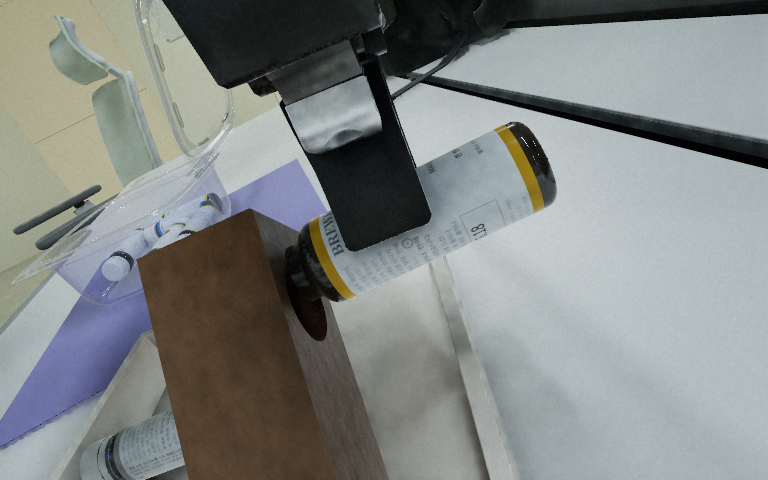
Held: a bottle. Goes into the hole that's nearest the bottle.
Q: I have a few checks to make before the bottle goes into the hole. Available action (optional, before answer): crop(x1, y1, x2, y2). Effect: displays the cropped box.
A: crop(120, 20, 560, 460)
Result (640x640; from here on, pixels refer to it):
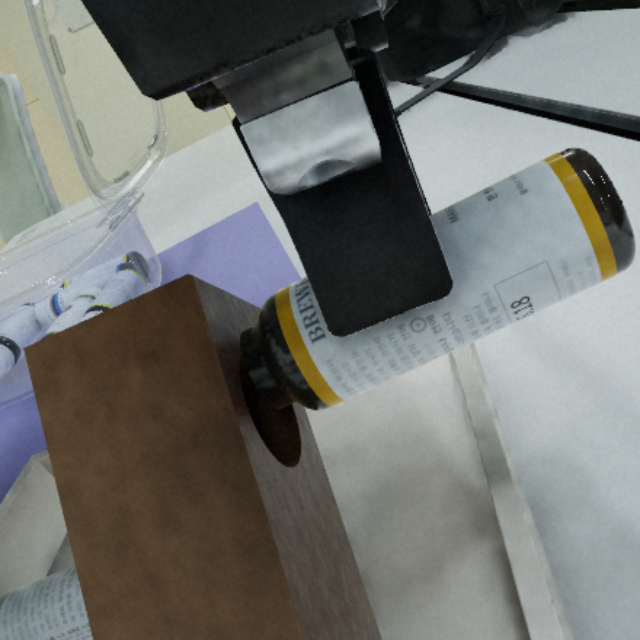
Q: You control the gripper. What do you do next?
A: Tilt the bottle's tail end 2.7 deg down in the image, pivoting on its leading end. Move the bottle 7 mm down in the image and 4 mm farther from the camera. Then push it straight in.
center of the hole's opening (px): (271, 406)
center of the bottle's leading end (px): (263, 369)
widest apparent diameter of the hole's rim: 128 px
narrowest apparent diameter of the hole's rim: 43 px
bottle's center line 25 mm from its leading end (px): (382, 311)
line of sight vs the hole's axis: 70.8 deg
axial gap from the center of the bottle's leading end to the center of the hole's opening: 2 mm
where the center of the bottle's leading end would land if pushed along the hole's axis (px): (251, 374)
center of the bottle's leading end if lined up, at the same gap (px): (282, 402)
